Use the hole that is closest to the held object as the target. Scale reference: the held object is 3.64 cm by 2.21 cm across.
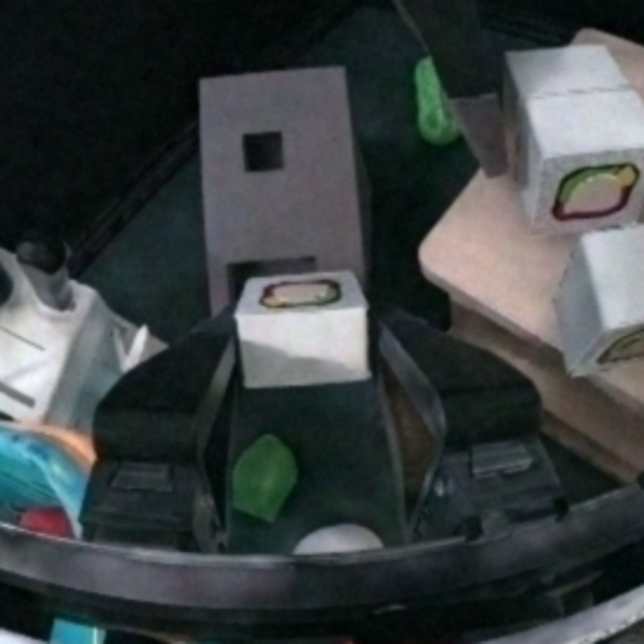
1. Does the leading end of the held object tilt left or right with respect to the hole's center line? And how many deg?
1° left

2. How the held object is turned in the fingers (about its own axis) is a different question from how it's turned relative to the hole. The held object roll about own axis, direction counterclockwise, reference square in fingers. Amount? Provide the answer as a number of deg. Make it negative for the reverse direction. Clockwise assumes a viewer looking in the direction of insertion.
3

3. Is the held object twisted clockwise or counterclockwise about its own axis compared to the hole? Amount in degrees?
1° clockwise

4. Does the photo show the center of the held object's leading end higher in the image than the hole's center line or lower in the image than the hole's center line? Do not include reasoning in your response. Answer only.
lower

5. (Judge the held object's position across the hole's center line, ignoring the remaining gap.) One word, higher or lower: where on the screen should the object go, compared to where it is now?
higher

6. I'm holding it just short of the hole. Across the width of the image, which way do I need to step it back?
To the left.

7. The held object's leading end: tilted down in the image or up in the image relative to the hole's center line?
up
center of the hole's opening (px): (272, 288)
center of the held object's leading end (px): (302, 304)
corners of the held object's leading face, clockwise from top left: (247, 277), (352, 270), (354, 329), (254, 336)
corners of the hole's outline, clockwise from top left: (226, 263), (315, 256), (320, 313), (230, 319)
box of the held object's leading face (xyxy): [247, 270, 354, 336]
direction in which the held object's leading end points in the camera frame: [-0.03, -0.15, 0.99]
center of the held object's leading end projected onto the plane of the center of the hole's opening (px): (303, 294)
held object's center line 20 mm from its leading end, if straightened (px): (301, 312)
